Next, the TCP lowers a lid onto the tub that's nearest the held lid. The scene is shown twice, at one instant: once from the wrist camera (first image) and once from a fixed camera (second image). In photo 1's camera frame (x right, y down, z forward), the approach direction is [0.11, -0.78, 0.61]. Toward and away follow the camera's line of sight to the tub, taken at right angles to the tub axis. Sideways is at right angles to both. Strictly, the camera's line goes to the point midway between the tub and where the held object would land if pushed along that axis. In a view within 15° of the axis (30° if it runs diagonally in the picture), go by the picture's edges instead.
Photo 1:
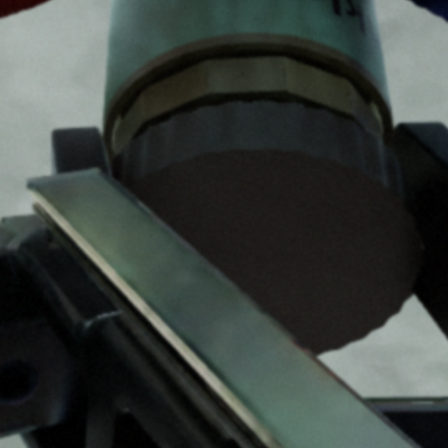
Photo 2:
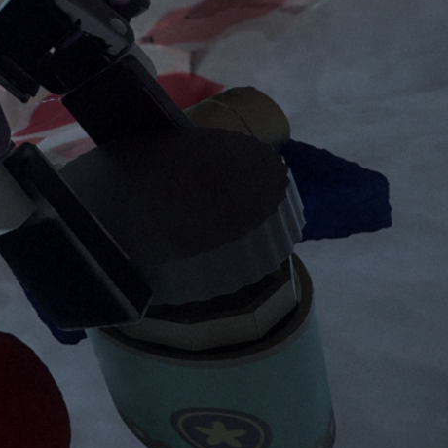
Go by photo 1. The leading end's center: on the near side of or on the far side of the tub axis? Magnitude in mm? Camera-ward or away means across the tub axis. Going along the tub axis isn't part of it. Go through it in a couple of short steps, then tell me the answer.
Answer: Photo 1: leading end at (249,219), tub at (245,183)
Photo 2: leading end at (155,220), tub at (165,247)
Let g be the gap along the axis, d the offset away from photo 1's camera, and s the offset to the right in photo 1
s ≈ 0.3 mm
In photo 1 it looks 5.6 mm out along the axis: 0.78 g + 0.63 d = 5.6
In photo 2 it looks -0.4 mm across the axis (right is positive): 0.97 d + 0.23 s = -0.4
Solving: g = 7.6 mm, d = -0.5 mm
Answer: 0.5 mm to the near side
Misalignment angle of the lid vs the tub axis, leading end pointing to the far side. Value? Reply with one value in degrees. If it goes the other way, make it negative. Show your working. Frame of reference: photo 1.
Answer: Leading end at (249,219)
10 mm back along its center line: (250,268)
If it were straight, that would be at (251,273)
The difference has a component of 4.1 px to the near side
At about 3.8 px/mm, that's 4.1 / 3.8 = 1.1 mm
Its tail end leans asin(1.1 / 10) = 6° that way, so its leading end points to the far side
Answer: 6
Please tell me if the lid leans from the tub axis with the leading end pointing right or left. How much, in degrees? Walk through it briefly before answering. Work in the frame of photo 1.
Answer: Leading end at (249,219)
10 mm back along its center line: (250,268)
If it were straight, that would be at (251,273)
The difference has a component of 0.4 px left
At about 6.89 px/mm, that's 0.4 / 6.89 = 0.1 mm
Its tail end leans asin(0.1 / 10) = 1° that way, so its leading end points right
Answer: 1° right
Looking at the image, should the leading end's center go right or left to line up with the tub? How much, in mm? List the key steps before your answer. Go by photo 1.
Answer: Leading end at (249,219), tub at (245,183)
Gap along the axis ≈ 7.7 mm
Pushed straight on, it lands at (247,181)
Its miss has a component of 2.1 px right
Scale that way ≈ 6.43 px/mm
Offset = 2.1 / 6.43 = 0.3 mm
Answer: 0.3 mm left
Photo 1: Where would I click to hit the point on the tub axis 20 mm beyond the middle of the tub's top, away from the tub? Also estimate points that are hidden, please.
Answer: (249,288)
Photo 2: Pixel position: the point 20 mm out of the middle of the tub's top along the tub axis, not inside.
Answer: (145,177)
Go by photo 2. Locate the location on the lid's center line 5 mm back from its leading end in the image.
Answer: (147,203)
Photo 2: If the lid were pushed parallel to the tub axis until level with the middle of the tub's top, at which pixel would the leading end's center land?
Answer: (163,246)
